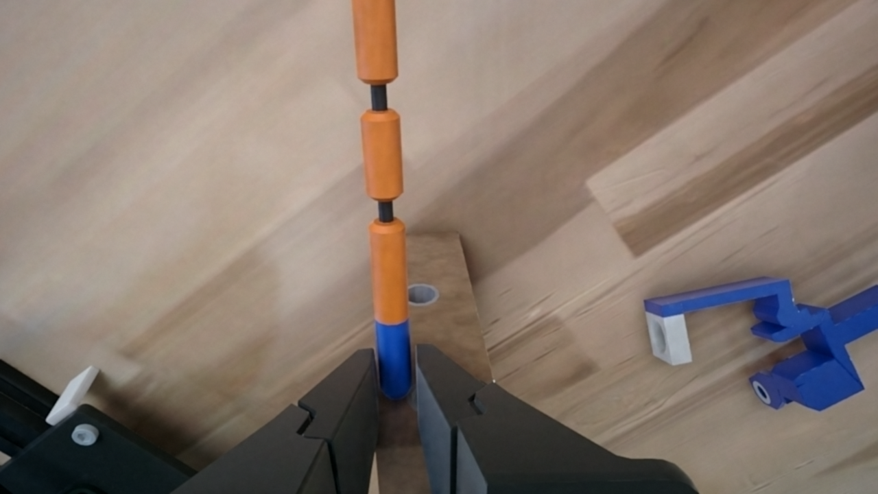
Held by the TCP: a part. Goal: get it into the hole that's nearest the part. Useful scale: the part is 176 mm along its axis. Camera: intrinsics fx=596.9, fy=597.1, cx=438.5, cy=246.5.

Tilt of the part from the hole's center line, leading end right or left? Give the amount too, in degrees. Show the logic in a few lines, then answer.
Leading end at [396, 396]
50 mm back along its center line: [386, 212]
If it were straight, that would be at [386, 220]
The difference has a component of 1.2 px left
At about 4.7 px/mm, that's 1.2 / 4.7 = 0.3 mm
Its rear end leans asin(0.3 / 50) = 0° that way
Final answer: 0 degrees

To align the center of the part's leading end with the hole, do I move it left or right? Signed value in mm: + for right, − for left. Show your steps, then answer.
Leading end at [396, 396], hole at [430, 396]
Gap along the axis ≈ 0.8 mm
Pushed straight in, it lands at [396, 398]
Its miss has a component of 34.1 px left
Scale that way ≈ 3.95 px/mm
Offset = 34.1 / 3.95 = 8.6 mm
Final answer: +8.6

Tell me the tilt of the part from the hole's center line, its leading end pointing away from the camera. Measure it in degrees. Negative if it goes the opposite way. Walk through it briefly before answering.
Leading end at [396, 396]
50 mm back along its center line: [386, 212]
If it were straight, that would be at [386, 220]
The difference has a component of 8.5 px away from the camera
At about 2.16 px/mm, that's 8.5 / 2.16 = 3.9 mm
Its rear end leans asin(3.9 / 50) = 4° that way, so its leading end points towards the camera
Final answer: -4
